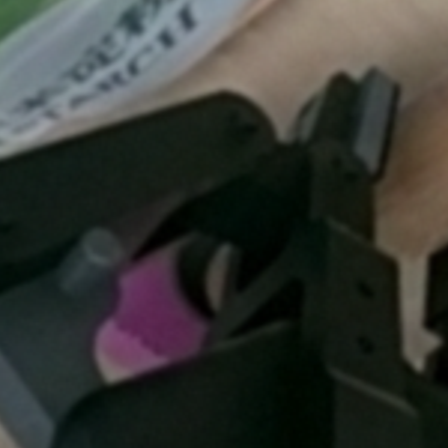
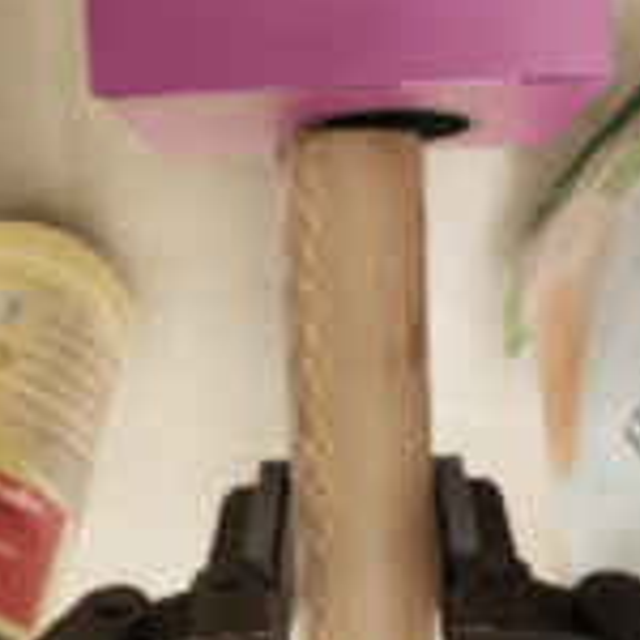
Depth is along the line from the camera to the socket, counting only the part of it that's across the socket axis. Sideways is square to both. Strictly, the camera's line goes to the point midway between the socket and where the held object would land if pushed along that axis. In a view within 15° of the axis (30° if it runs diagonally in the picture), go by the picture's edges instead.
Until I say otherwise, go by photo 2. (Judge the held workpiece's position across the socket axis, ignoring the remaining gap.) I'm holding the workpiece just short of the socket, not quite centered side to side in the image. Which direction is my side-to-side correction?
Rightward.

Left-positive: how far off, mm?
7.9 mm

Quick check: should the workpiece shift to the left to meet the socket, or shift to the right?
It should shift to the right.

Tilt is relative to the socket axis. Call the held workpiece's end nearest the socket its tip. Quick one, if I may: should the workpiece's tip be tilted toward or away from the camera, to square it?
Away

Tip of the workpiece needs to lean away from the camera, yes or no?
Yes

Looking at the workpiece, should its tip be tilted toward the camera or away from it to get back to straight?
away
